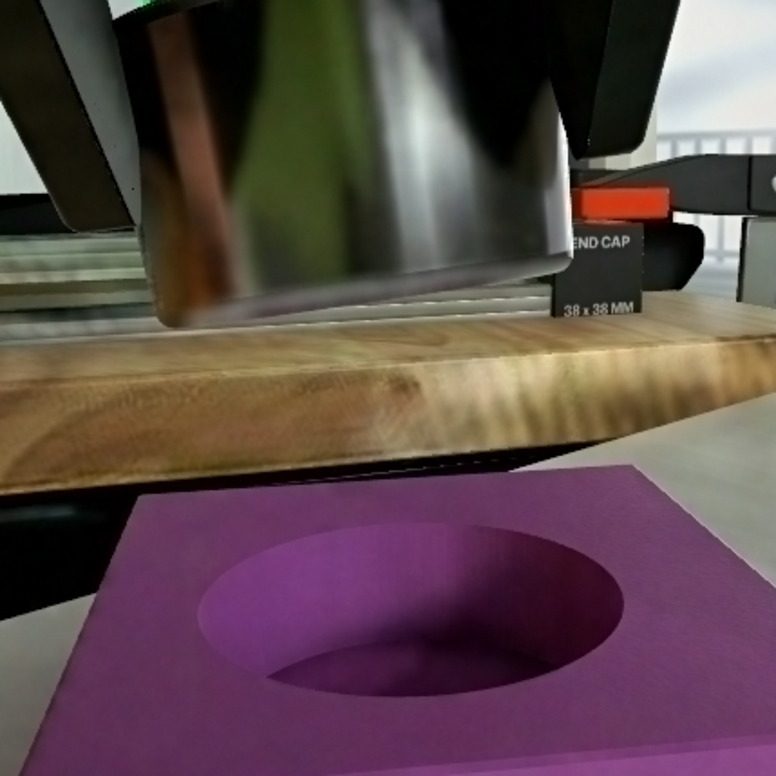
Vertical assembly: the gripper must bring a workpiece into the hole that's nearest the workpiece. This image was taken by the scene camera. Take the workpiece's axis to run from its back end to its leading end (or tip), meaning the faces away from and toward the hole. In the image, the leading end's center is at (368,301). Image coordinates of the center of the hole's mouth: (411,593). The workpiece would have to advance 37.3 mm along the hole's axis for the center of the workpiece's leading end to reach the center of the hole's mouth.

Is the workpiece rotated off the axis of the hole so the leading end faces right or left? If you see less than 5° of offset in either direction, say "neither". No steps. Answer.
Right
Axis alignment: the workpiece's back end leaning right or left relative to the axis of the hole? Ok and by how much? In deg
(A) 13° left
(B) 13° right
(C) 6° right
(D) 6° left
D
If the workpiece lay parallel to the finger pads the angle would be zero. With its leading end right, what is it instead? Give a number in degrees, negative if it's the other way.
0
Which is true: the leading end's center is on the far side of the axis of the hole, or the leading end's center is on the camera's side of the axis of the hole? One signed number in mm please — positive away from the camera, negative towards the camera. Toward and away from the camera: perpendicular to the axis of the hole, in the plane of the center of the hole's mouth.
-2.4
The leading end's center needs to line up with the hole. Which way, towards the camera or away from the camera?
Away
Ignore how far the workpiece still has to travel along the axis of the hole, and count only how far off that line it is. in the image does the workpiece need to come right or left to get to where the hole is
right
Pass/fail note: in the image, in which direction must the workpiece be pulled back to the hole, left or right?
Right
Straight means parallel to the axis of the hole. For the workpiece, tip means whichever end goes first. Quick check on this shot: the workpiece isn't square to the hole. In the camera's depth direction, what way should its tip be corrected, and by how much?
Away from the camera, 6°
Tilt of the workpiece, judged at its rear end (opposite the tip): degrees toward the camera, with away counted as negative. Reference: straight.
-6°
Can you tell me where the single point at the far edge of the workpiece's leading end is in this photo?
(373,297)
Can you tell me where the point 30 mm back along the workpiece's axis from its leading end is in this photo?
(330,42)
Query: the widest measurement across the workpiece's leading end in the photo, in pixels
418 px
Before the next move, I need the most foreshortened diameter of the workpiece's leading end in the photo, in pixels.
9 px
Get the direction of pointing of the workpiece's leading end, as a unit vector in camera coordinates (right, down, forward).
[0.14, 0.99, 0.07]
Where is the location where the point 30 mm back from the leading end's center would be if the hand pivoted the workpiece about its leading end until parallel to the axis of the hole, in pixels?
(359,34)
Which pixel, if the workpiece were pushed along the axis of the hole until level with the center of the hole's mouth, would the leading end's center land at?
(379,602)
